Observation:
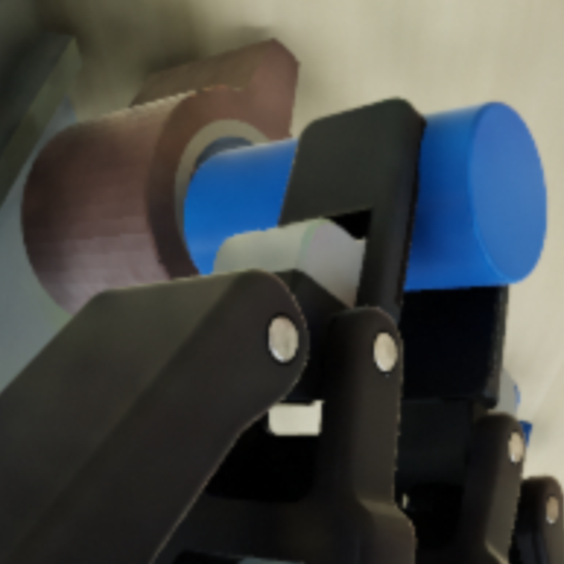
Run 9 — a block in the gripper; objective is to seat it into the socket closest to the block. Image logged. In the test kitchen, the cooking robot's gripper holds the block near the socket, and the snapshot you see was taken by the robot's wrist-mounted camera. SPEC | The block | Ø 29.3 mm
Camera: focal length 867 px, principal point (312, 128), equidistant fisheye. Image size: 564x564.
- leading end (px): (235, 223)
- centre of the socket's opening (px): (238, 205)
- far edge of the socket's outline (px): (283, 200)
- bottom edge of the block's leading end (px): (244, 296)
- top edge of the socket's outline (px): (230, 135)
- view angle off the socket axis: 47°
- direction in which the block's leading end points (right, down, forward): [-0.78, 0.15, 0.61]
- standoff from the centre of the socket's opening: 12.7 mm
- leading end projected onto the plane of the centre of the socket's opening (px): (192, 228)
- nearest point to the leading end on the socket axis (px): (282, 199)
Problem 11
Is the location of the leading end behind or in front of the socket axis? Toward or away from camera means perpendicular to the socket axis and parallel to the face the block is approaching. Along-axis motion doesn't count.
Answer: in front
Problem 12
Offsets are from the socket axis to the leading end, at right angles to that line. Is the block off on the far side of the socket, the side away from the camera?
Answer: No
